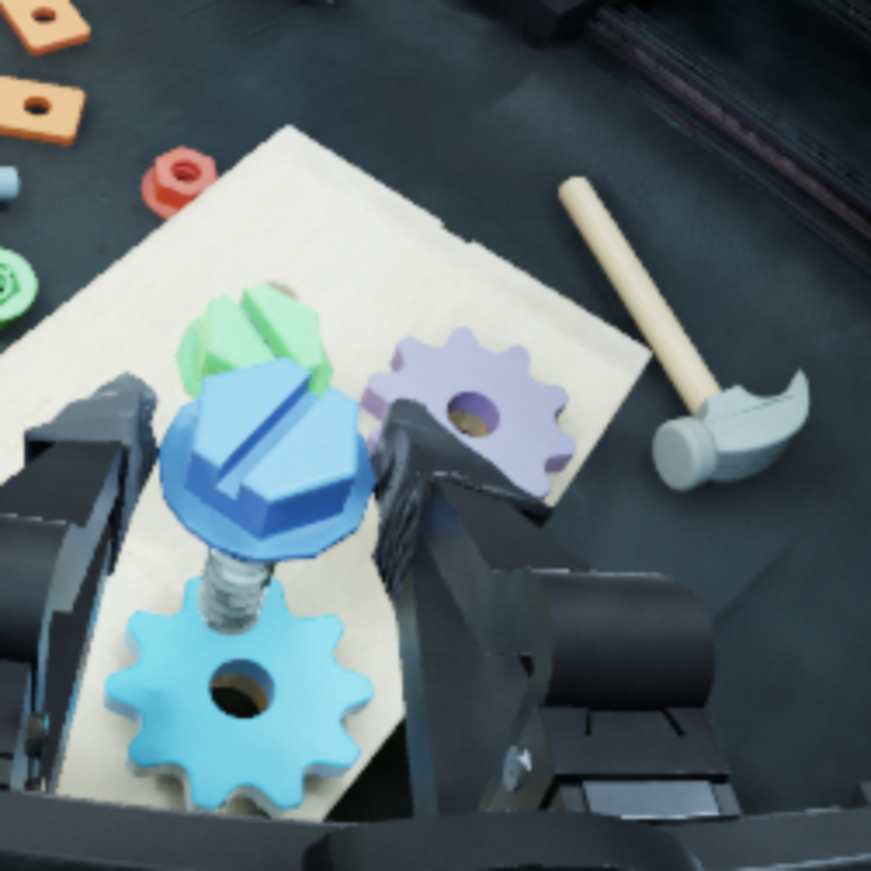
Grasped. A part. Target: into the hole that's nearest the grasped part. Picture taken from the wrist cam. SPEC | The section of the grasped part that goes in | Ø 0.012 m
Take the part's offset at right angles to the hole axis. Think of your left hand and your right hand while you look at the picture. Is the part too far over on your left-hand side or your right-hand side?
It's too far over on the left-hand side.
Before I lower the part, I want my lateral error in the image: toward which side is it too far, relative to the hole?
The left.
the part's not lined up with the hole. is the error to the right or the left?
to the left
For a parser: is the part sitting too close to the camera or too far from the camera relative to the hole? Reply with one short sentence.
It is too far from the camera.
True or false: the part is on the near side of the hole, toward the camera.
False
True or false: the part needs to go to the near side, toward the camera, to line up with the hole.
True
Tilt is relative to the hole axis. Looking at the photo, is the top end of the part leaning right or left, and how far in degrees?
Left, 2°
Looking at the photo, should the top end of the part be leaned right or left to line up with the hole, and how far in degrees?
Right, 2°
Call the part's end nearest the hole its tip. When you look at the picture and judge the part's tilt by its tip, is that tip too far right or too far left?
The tip is too far right.
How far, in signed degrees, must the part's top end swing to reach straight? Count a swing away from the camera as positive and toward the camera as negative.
-3°
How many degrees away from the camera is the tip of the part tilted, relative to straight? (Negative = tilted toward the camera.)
-3°
